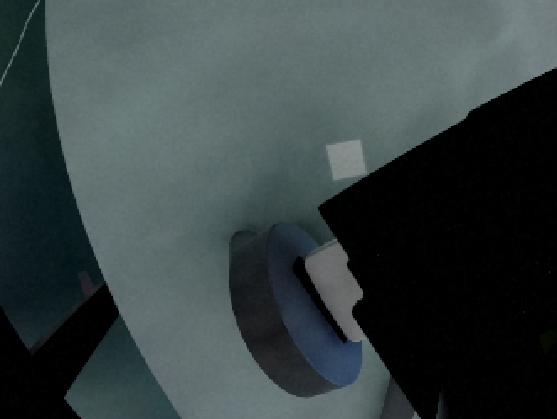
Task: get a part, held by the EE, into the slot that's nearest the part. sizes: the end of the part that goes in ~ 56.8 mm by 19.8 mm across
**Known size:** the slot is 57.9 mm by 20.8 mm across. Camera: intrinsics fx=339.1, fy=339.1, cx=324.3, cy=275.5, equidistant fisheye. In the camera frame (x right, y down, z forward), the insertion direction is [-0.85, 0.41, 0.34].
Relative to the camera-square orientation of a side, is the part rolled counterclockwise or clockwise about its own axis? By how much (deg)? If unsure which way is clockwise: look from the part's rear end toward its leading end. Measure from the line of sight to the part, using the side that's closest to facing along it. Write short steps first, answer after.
Across its leading end, its midline runs from (305, 260) to (349, 333)
Square to the camera, that would run from (309, 258) to (346, 338)
So it's rolled about 17° counterclockwise
Final answer: Counterclockwise, 17 degrees
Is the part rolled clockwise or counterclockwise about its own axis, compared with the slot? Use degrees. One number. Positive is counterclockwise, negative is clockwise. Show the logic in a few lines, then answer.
Across its leading end, its midline runs from (305, 260) to (349, 333)
Matched to the slot, that would run from (303, 263) to (349, 330)
So it's rolled about 9° clockwise
Final answer: -9
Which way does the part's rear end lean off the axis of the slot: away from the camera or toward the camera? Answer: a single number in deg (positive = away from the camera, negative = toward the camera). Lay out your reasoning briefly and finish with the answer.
If it were straight, the part would be seen about 69° from end-on
It's seen about 68° from end-on
Its rear end leans 69 - 68 = 1° toward the camera, so its leading end points away from the camera
Final answer: -1
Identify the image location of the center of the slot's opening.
(322, 300)
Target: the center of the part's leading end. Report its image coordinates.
(327, 298)
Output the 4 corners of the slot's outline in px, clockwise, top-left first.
(298, 252), (347, 325), (345, 346), (291, 269)
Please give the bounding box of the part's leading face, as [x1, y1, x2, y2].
[300, 255, 351, 342]
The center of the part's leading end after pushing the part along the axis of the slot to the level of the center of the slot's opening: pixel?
(321, 301)
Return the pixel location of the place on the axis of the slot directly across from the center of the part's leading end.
(328, 297)
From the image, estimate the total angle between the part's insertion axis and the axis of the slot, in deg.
1 degree
